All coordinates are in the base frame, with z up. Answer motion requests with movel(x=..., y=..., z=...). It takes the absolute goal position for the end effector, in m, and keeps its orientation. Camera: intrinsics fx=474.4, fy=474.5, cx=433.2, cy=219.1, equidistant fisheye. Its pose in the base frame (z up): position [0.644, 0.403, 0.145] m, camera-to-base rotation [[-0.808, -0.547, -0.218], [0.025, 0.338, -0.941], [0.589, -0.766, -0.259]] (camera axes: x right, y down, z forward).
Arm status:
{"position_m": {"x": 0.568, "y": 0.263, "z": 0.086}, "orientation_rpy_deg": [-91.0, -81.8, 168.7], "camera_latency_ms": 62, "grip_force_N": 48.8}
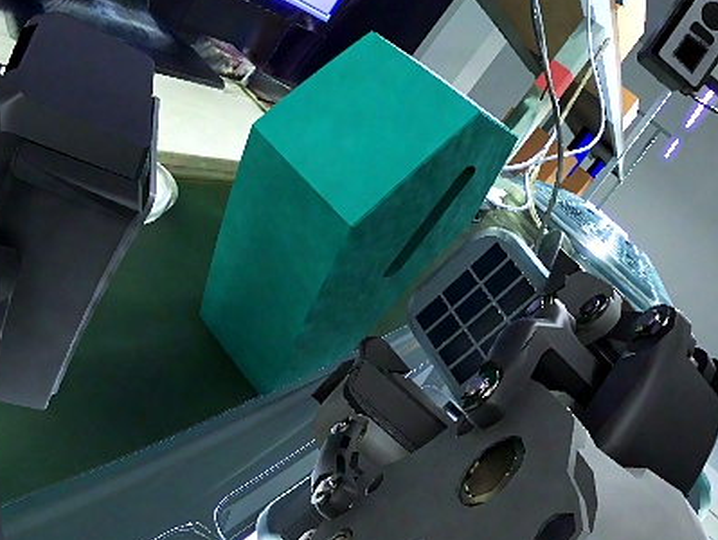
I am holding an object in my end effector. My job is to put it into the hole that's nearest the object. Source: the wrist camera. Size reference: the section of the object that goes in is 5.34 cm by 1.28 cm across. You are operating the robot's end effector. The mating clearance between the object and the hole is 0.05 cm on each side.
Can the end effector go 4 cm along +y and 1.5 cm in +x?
movel(x=0.583, y=0.303, z=0.086)
